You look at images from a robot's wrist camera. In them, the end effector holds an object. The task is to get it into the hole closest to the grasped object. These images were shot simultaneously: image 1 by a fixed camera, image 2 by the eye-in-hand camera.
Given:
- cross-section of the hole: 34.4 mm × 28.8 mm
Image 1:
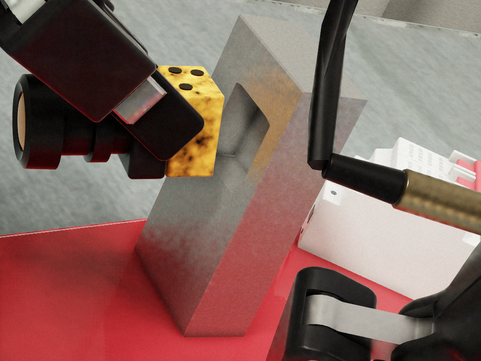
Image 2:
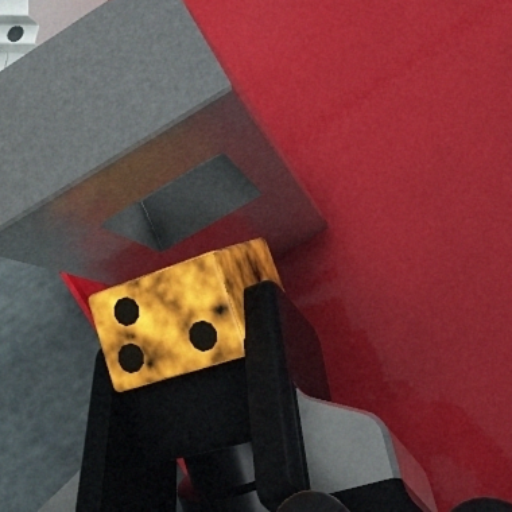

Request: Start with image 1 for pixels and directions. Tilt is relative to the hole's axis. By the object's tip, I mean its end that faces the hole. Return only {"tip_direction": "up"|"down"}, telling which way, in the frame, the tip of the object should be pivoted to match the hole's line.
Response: {"tip_direction": "down"}
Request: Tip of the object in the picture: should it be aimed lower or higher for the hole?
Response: lower
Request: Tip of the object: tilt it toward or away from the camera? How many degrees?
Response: Away, 15°
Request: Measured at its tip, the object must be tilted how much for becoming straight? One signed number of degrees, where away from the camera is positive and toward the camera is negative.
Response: +15°
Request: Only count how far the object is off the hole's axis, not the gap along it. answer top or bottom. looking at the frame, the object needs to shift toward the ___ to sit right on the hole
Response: bottom
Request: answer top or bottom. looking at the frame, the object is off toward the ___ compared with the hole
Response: top
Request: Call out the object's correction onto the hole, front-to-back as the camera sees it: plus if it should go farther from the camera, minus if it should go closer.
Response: -3 mm
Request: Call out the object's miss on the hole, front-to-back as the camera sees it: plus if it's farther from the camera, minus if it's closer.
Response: +3 mm
